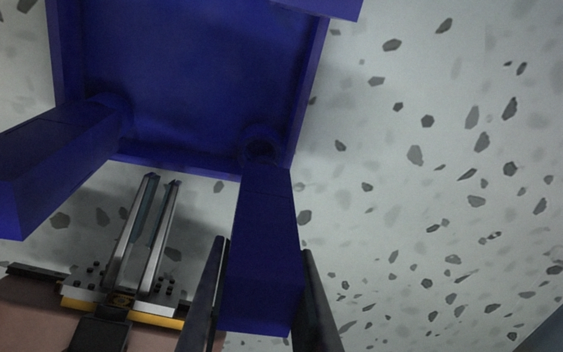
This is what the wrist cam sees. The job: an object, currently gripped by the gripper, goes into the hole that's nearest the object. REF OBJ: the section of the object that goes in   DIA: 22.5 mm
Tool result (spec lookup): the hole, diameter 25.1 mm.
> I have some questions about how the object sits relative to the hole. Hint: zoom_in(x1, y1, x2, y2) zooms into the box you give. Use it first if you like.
zoom_in(210, 90, 360, 240)
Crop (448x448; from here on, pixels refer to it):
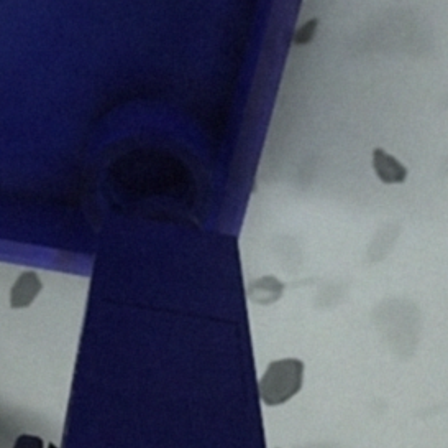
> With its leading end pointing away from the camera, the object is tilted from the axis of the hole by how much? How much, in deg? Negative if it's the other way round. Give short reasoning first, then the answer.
If it were straight, the object would be seen about 27° from end-on
It's seen about 26° from end-on
Its back end leans 27 - 26 = 1° towards the camera, so its leading end points away from the camera
So: +1
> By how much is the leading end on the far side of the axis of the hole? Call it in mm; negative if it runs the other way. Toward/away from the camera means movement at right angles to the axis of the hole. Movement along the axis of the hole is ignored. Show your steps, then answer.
Leading end at (158, 233), hole at (146, 196)
Gap along the axis ≈ 2.3 mm
Pushed straight in, it lands at (158, 228)
Its miss has a component of 32.2 px away from the camera
Scale that way ≈ 3.67 px/mm
Offset = 32.2 / 3.67 = 8.8 mm
So: +8.8
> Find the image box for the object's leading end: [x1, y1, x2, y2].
[116, 194, 199, 269]
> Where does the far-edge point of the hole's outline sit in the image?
(145, 242)
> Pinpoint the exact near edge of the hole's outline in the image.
(148, 147)
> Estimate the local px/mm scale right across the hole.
4.1
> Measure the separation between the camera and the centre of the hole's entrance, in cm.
23.2 cm
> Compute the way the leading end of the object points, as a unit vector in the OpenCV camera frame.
[-0.04, -0.46, 0.89]
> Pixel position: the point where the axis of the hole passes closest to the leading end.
(146, 200)
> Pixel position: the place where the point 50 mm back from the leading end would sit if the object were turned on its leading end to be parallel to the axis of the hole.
(156, 344)
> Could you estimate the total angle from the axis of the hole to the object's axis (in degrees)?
1°
